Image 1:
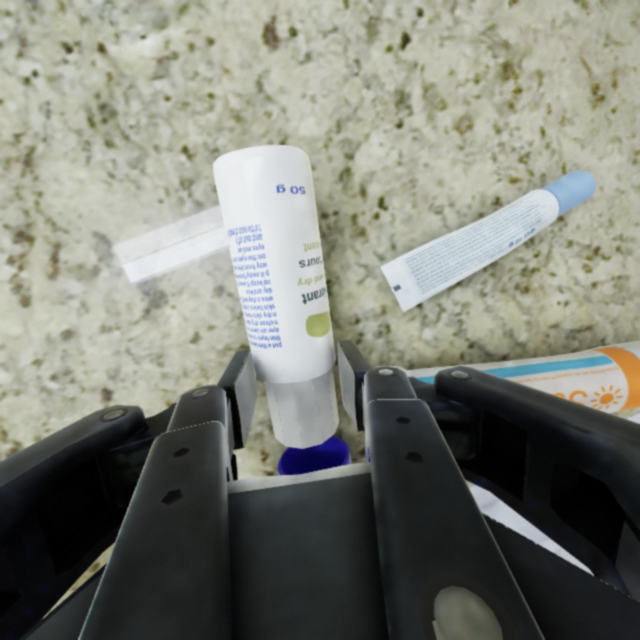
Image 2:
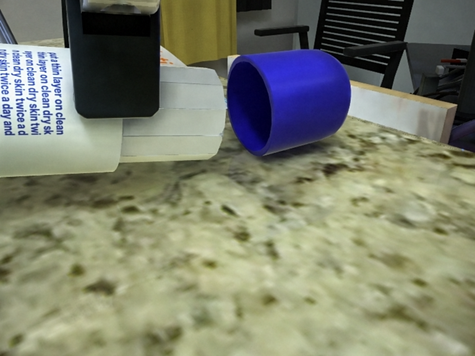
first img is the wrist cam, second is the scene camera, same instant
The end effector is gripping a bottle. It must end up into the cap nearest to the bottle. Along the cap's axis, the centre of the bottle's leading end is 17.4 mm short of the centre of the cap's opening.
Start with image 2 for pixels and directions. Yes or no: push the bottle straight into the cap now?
No. Tilt the bottle's back end 10 degrees down in the image and 2 degrees farther from the camera, pivoting on its leading end. Shift the bottle 0.9 mm farther from the camera. Then slide it straight in.
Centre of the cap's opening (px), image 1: (313, 455)
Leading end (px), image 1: (306, 424)
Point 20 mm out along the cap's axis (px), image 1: (306, 418)
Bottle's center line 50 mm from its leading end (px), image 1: (290, 330)
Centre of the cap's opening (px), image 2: (248, 107)
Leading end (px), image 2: (206, 114)
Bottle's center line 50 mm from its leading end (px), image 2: (55, 112)
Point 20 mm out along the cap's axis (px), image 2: (199, 116)
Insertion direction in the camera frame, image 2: [0.89, -0.23, 0.40]
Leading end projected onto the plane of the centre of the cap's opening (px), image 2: (248, 106)
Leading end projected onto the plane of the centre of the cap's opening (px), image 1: (312, 456)
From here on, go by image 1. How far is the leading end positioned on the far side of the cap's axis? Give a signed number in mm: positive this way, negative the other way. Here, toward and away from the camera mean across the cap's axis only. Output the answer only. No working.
-0.5
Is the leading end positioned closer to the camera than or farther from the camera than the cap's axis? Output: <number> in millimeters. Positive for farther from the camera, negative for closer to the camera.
-0.5
